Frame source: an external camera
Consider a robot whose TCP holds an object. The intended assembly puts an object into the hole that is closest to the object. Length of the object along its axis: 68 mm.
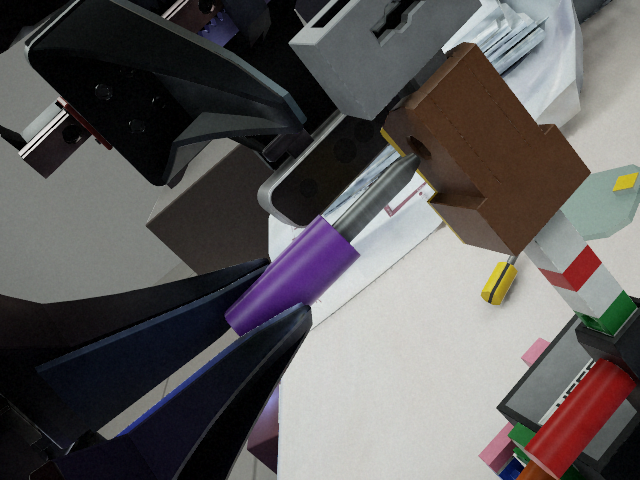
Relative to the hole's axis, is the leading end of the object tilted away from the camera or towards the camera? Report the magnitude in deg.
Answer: 8 deg towards
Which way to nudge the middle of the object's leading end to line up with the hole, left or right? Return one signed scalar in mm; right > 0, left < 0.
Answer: -1.2
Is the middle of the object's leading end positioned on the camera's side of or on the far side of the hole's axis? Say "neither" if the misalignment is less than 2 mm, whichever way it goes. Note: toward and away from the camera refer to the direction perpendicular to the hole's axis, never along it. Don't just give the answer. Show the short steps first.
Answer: Leading end at [416, 156], hole at [419, 147]
Gap along the axis ≈ 1.1 mm
Pushed straight in, it lands at [419, 153]
Its miss has a component of 4.0 px away from the camera
Scale that way ≈ 1.21 px/mm
Offset = 4.0 / 1.21 = 3.3 mm
Answer: Far side
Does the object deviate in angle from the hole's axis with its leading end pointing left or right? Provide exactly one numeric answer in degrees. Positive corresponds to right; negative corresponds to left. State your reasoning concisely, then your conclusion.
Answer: Leading end at [416, 156]
50 mm back along its center line: [289, 286]
If it were straight, that would be at [292, 289]
The difference has a component of 4.6 px left
At about 3.71 px/mm, that's 4.6 / 3.71 = 1.2 mm
Its back end leans asin(1.2 / 50) = 1° that way, so its leading end points right
Answer: 1
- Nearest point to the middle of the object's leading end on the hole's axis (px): [416, 150]
